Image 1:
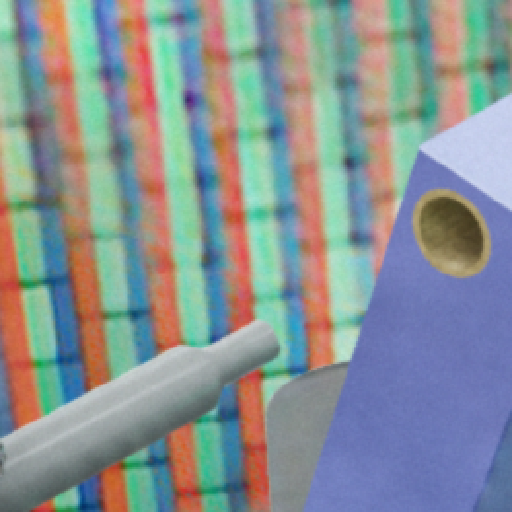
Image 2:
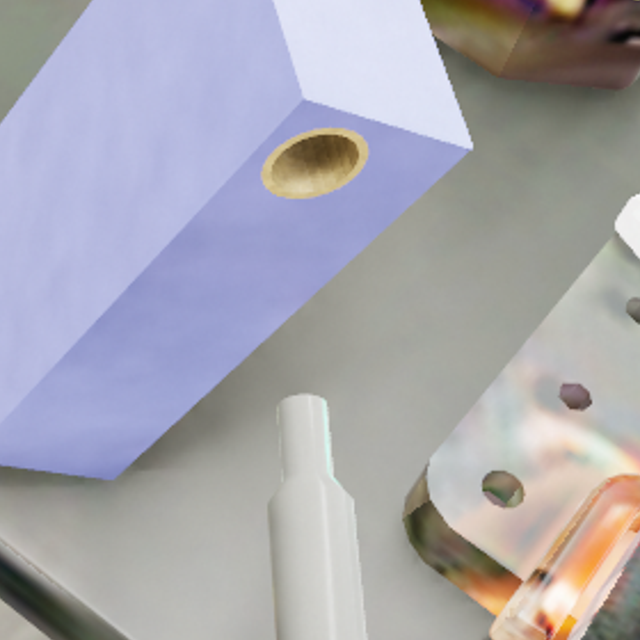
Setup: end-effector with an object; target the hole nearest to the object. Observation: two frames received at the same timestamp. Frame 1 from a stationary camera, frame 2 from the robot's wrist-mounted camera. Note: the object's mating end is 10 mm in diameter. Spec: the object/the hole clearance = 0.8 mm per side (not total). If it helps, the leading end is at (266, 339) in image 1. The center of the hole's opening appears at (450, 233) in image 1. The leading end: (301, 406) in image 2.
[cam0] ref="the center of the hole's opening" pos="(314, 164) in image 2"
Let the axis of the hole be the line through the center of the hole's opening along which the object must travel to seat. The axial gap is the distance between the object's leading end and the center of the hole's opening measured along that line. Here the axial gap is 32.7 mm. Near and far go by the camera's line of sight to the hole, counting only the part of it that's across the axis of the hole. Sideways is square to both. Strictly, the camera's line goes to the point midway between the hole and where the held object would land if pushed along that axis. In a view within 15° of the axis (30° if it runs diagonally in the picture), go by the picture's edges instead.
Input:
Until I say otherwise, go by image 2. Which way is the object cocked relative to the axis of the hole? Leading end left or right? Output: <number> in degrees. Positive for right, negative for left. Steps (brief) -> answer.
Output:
Leading end at (301, 406)
20 mm back along its center line: (314, 559)
If it were straight, that would be at (343, 554)
The difference has a component of 29.0 px left
At about 8.82 px/mm, that's 29.0 / 8.82 = 3.3 mm
Its back end leans asin(3.3 / 20) = 9° that way, so its leading end points right
Answer: 9

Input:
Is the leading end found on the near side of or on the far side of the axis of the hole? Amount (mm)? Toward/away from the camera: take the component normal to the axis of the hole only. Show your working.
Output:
Image 2: leading end at (301, 406), hole at (314, 164)
Image 1: leading end at (266, 339), hole at (450, 233)
Let g be the gap along the axis, d the offset away from image 2's camera, and s the offset to the right in image 2
s ≈ -9.9 mm
In image 2 it looks 26.9 mm out along the axis: 0.81 g + 0.59 d + 0.02 s = 26.9
In image 1 it looks -0.9 mm across the axis (down is positive): 0.98 d + 0.2 s = -0.9
Solving: g = 32.7 mm, d = 1.1 mm
Answer: Far side, 1.1 mm
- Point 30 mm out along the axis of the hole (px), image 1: (322, 312)
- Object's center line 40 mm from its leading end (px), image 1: (36, 463)
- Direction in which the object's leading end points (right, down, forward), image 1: [0.74, -0.40, 0.54]
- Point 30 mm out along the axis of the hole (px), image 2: (375, 359)
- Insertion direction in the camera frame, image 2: [-0.17, -0.86, 0.48]
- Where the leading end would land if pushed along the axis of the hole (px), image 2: (242, 192)
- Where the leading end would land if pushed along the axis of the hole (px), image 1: (406, 254)
